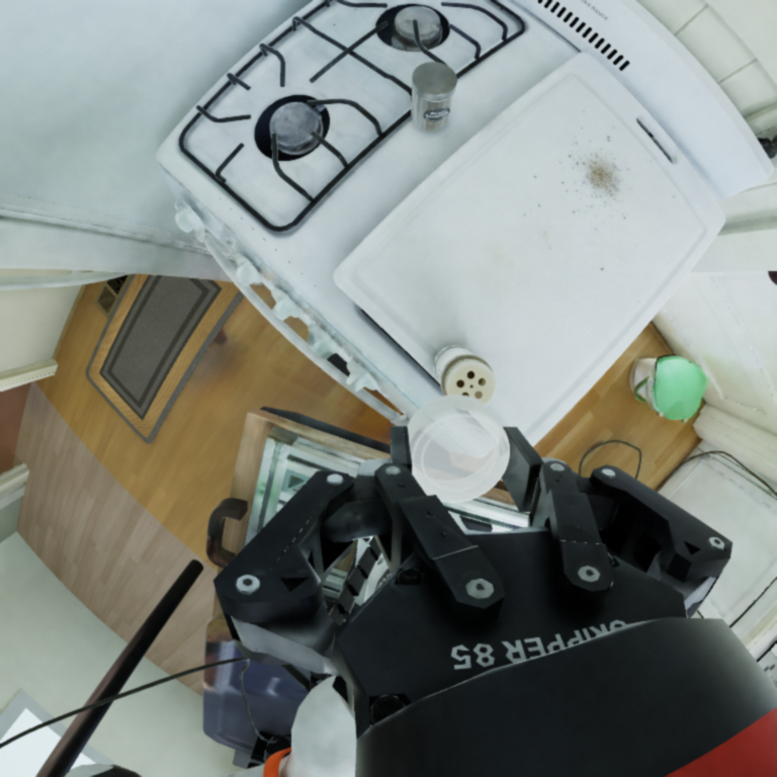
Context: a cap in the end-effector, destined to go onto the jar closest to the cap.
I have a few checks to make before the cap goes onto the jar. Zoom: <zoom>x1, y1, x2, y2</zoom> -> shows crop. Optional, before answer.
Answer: <zoom>340, 310, 550, 520</zoom>
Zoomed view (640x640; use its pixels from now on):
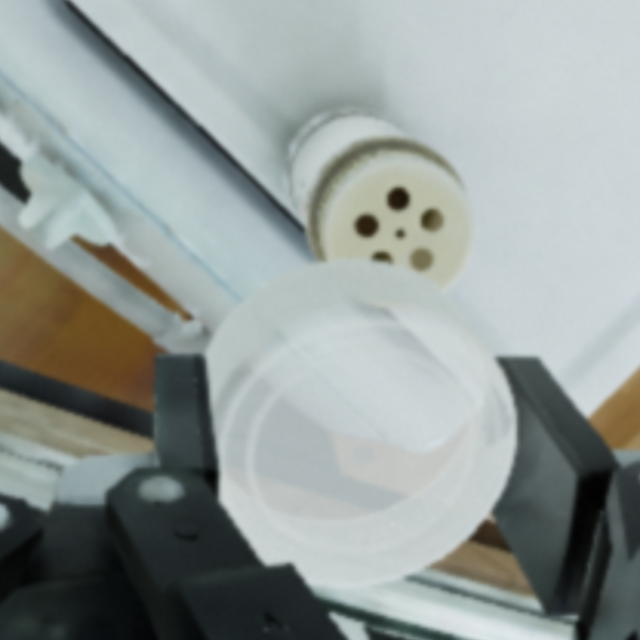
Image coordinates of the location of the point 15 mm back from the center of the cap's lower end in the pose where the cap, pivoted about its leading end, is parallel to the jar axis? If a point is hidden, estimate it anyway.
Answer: x=355, y=436
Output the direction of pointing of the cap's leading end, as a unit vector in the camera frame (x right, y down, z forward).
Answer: [-0.01, -0.31, 0.95]
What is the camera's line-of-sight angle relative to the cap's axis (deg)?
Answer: 28°
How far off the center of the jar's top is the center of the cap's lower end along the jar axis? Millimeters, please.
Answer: Can't tell exactly at this size: probably 115 to 146 mm. A closer look would settle it.
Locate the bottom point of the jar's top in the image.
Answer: x=396, y=310
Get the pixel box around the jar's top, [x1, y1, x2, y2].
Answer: [324, 156, 475, 308]
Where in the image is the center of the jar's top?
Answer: x=400, y=234
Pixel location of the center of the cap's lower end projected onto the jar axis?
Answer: x=538, y=402
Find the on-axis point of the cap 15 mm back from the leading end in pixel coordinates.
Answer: x=359, y=446
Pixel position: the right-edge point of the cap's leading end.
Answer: x=483, y=394
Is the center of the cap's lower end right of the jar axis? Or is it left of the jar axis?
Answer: left
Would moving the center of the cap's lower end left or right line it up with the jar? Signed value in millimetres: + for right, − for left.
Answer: 30.4
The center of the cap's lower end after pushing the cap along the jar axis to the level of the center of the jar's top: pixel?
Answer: x=280, y=229
